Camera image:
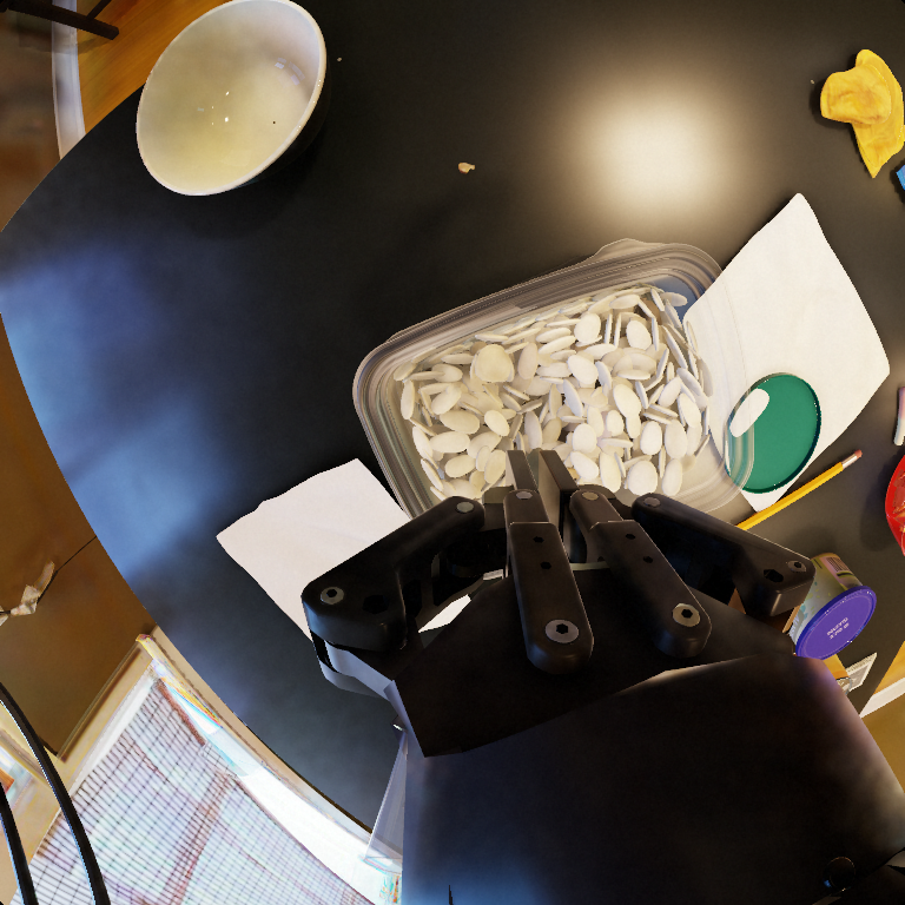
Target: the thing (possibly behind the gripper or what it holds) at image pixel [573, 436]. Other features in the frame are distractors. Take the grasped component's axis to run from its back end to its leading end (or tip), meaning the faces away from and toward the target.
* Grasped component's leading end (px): (534, 472)
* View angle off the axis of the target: 25°
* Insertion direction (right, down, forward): [0.09, -0.42, 0.90]
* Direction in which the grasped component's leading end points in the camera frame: [-0.09, -0.22, 0.97]
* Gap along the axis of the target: 32 mm
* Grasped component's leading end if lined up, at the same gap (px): (585, 467)
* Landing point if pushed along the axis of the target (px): (528, 440)
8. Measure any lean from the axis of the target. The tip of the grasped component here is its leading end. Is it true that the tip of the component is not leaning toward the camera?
Yes
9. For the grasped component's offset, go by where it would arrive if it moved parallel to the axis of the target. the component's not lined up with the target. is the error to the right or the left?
to the left
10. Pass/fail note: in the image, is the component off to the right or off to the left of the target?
Off to the left
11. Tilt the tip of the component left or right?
Right
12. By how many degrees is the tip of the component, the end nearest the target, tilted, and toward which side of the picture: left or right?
14° to the left
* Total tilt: 16°
